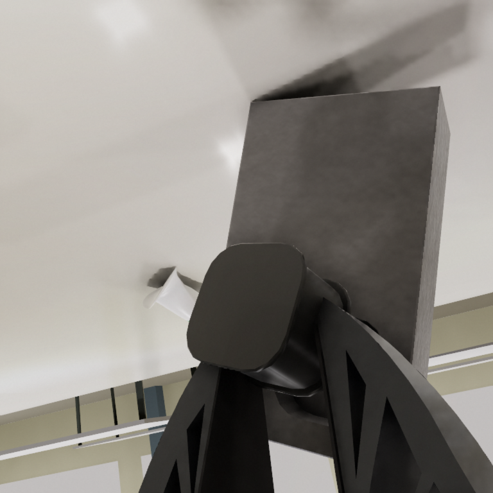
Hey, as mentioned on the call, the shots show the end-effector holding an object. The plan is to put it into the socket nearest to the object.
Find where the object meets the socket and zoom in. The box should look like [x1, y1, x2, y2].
[140, 180, 440, 480]
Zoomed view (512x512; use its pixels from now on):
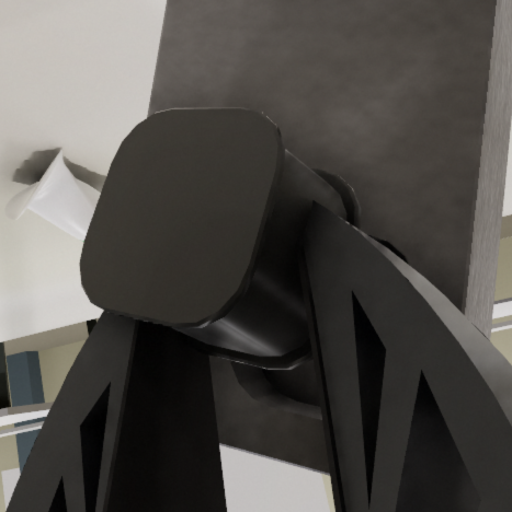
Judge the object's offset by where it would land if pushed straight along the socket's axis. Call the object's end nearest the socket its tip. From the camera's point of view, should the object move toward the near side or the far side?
Toward the far side.
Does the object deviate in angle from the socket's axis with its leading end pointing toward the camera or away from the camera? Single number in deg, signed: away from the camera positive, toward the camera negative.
-13
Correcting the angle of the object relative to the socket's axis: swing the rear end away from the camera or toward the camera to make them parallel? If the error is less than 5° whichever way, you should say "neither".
Toward
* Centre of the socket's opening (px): (319, 321)
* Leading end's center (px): (267, 264)
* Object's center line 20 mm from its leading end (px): (178, 210)
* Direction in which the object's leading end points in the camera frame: [0.60, 0.44, 0.67]
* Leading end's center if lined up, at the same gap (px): (254, 320)
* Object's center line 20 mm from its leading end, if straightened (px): (204, 254)
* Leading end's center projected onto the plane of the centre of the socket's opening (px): (329, 275)
